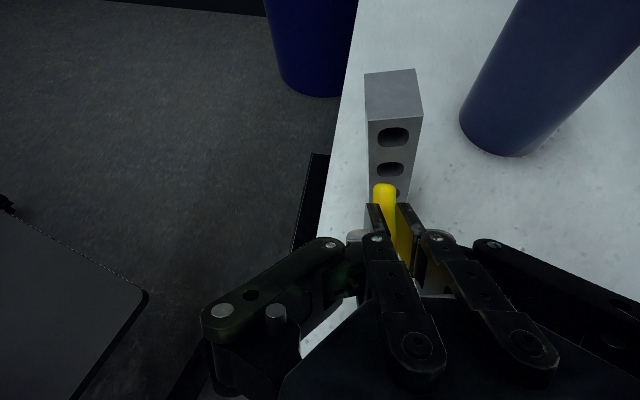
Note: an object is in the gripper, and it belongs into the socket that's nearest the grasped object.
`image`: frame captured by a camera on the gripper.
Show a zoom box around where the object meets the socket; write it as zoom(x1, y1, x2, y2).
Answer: zoom(330, 130, 430, 230)
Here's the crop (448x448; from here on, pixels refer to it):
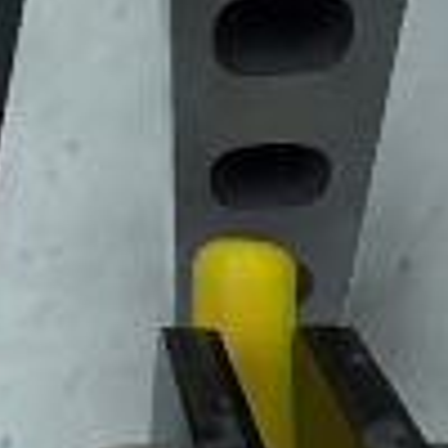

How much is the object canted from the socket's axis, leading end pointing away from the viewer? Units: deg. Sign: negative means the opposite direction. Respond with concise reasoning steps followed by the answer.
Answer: If it were straight, the object would be seen about 59° from end-on
It's seen about 71° from end-on
Its back end leans 71 - 59 = 12° away from the viewer, so its leading end points toward the viewer
Final answer: -12

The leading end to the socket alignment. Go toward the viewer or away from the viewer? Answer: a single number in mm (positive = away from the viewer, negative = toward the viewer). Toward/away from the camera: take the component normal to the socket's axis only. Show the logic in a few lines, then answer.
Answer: Leading end at (244, 247), socket at (269, 178)
Gap along the axis ≈ 6.0 mm
Pushed straight in, it lands at (240, 206)
Its miss has a component of 24.5 px away from the viewer
Scale that way ≈ 4.38 px/mm
Offset = 24.5 / 4.38 = 5.6 mm
Final answer: -5.6

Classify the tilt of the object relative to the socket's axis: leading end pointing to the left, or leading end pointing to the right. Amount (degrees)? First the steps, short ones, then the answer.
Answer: Leading end at (244, 247)
10 mm back along its center line: (243, 325)
If it were straight, that would be at (251, 318)
The difference has a component of 8.4 px to the left
At about 8.41 px/mm, that's 8.4 / 8.41 = 1.0 mm
Its back end leans asin(1.0 / 10) = 6° that way, so its leading end points to the right
Final answer: 6° right
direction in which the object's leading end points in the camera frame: [0.06, -0.96, 0.27]
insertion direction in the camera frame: [0.01, -0.88, 0.48]
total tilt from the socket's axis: 13°
